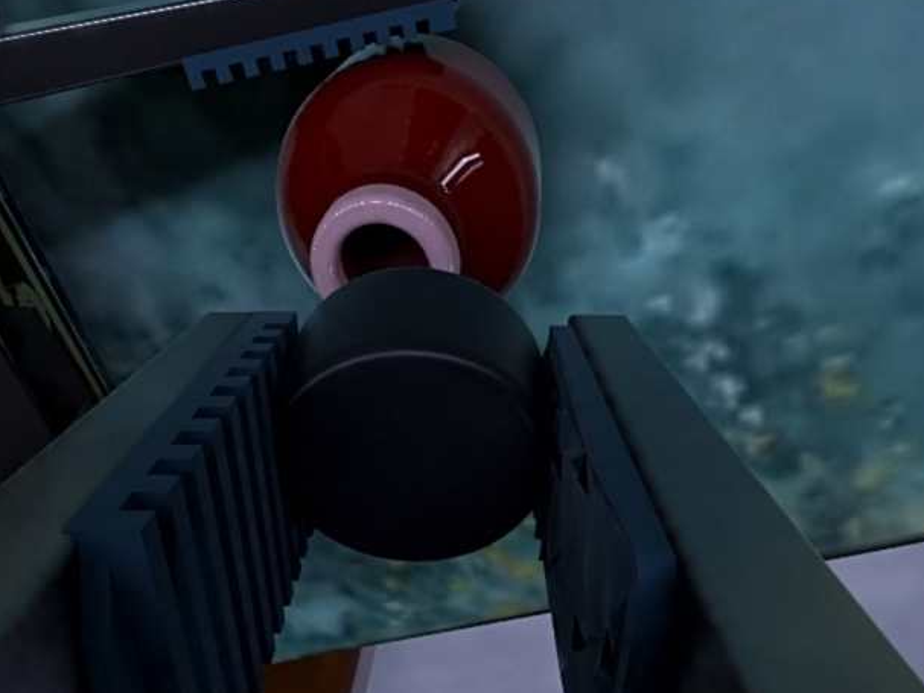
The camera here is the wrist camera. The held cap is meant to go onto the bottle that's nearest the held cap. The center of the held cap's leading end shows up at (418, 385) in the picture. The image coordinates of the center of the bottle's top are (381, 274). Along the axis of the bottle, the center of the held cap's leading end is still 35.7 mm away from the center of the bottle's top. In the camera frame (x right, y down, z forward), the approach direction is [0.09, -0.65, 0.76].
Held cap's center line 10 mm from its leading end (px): (412, 444)
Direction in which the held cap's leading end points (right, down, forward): [0.01, -0.67, 0.75]
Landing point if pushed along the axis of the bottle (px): (452, 249)
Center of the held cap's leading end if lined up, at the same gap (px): (325, 413)
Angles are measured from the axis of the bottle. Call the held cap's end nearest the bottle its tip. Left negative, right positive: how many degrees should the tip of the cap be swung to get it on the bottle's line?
5°
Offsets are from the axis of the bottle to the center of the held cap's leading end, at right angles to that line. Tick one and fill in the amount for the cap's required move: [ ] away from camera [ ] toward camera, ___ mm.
Away from camera, 7.4 mm
